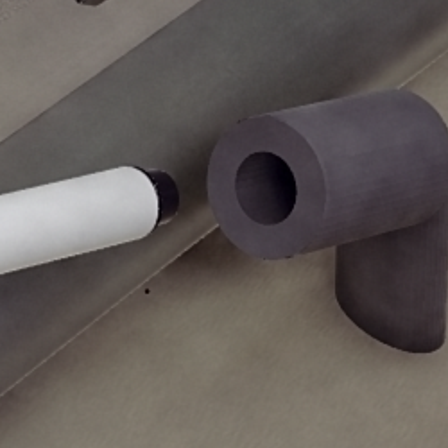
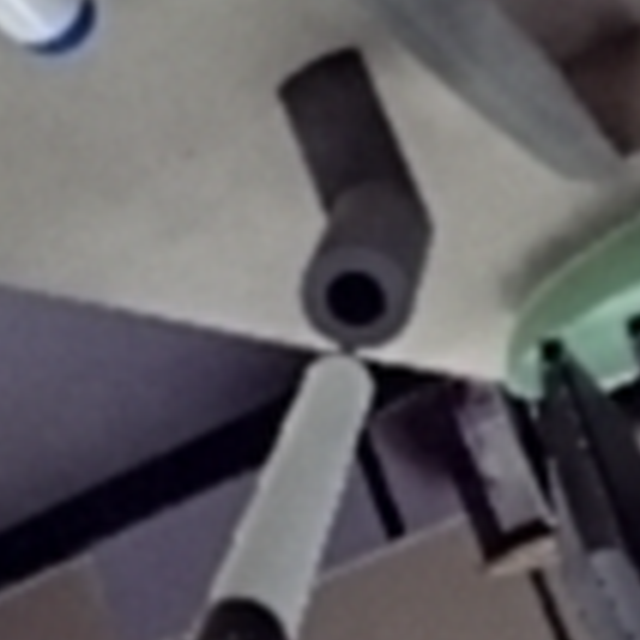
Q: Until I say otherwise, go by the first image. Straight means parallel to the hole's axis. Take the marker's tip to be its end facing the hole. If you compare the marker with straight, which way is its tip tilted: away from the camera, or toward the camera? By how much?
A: Toward the camera, 6 degrees
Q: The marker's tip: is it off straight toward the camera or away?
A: Toward, by 6°.
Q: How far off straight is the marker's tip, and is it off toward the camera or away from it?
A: 6°, toward the camera
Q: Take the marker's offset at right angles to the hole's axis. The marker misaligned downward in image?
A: No
